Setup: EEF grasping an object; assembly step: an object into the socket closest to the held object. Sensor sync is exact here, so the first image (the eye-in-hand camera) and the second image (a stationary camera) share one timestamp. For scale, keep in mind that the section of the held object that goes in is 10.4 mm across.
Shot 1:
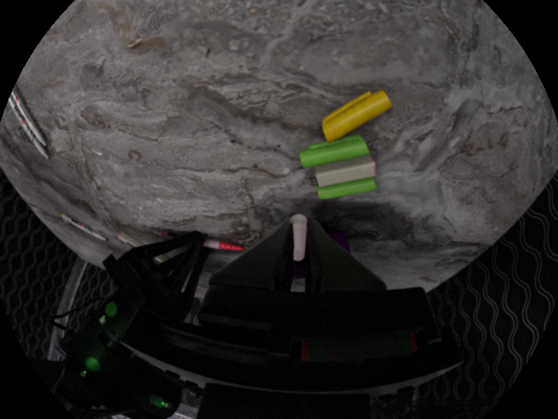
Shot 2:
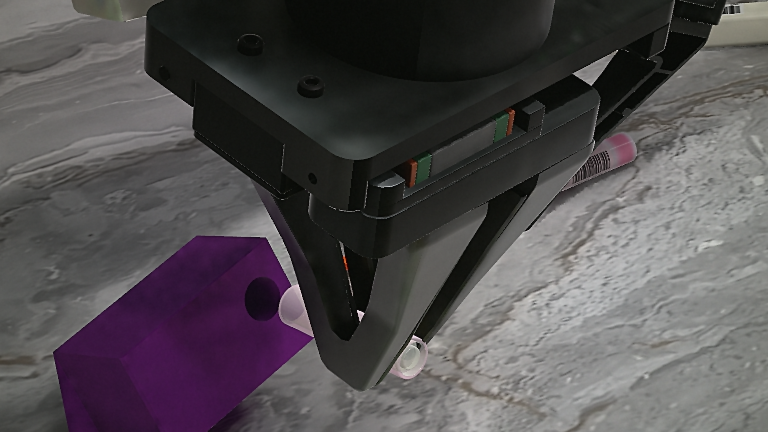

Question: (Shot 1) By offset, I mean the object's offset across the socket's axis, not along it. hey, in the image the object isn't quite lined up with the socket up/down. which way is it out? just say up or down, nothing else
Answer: up

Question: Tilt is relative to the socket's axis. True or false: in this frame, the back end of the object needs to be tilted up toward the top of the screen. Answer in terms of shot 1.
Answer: False

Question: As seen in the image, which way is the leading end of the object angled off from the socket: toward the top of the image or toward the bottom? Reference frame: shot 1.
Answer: bottom

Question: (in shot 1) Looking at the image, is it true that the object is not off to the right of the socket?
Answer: Yes

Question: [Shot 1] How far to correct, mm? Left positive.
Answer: -2 mm
